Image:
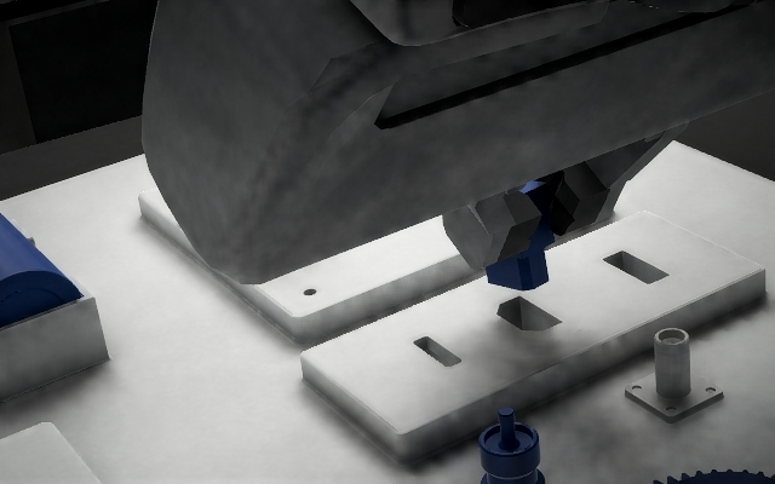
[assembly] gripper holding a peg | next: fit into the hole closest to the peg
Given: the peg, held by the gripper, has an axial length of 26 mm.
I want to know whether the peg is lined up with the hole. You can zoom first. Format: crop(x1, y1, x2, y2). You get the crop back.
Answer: crop(490, 210, 650, 370)
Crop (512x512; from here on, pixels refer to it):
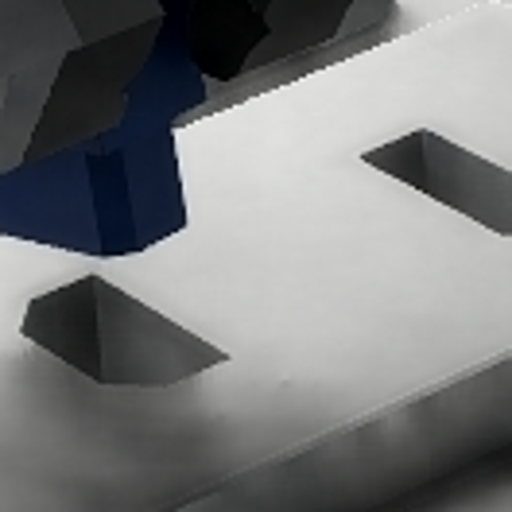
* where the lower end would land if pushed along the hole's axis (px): [90, 328]
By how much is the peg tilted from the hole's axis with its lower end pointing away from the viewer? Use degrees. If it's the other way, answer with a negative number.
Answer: -7
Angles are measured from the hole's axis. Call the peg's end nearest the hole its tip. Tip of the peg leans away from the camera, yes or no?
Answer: No
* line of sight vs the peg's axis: 68°
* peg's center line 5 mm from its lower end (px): [71, 170]
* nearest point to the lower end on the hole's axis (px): [102, 233]
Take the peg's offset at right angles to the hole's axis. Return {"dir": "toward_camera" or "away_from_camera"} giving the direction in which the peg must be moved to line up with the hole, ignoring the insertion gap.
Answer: {"dir": "toward_camera"}
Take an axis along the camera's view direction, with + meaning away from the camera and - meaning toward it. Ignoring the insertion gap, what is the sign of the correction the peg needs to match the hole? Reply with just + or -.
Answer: -
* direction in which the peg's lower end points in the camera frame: [0.18, 0.92, 0.34]
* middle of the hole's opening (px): [111, 335]
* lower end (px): [81, 227]
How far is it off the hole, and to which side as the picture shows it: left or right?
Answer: 2 mm to the left
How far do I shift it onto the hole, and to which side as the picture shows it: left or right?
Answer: 2 mm to the right
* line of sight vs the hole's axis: 60°
